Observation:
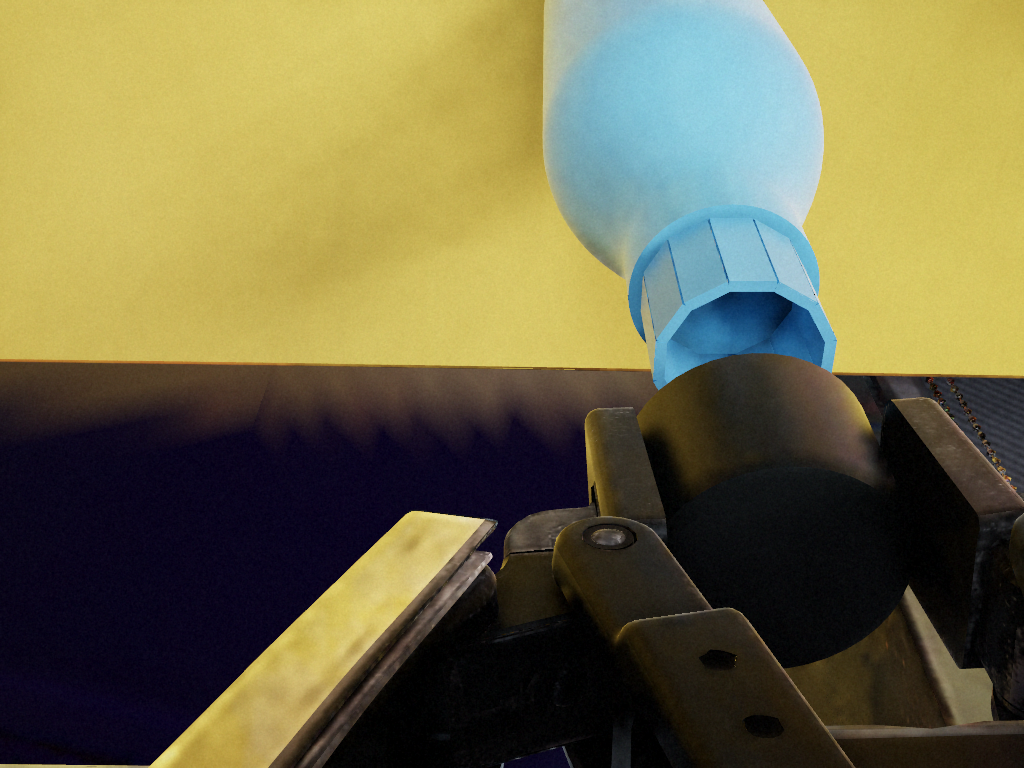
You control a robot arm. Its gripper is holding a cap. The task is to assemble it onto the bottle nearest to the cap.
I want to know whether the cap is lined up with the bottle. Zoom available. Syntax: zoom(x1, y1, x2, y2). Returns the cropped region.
zoom(450, 130, 970, 650)
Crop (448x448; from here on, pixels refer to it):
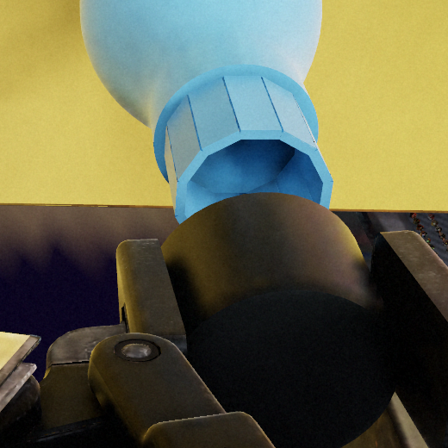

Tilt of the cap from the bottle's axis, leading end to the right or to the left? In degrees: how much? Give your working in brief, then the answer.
Leading end at x=254, y=282
20 mm back along its center line: x=275, y=355
If it were straight, that would be at x=274, y=356
The difference has a component of 1.4 px to the right
At about 6.34 px/mm, that's 1.4 / 6.34 = 0.2 mm
Its rear end leans asin(0.2 / 20) = 1° that way, so its leading end points to the left
Answer: Left, 1°

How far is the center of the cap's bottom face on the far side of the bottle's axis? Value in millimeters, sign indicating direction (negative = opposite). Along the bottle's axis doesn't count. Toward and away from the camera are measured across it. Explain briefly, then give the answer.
Leading end at x=254, y=282, bottle at x=253, y=199
Gap along the axis ≈ 28.8 mm
Pushed straight on, it lands at x=231, y=197
Its miss has a component of 7.6 px nearer to the camera
Scale that way ≈ 4.18 px/mm
Offset = 7.6 / 4.18 = 1.8 mm
Answer: -1.8
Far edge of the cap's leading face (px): x=277, y=359
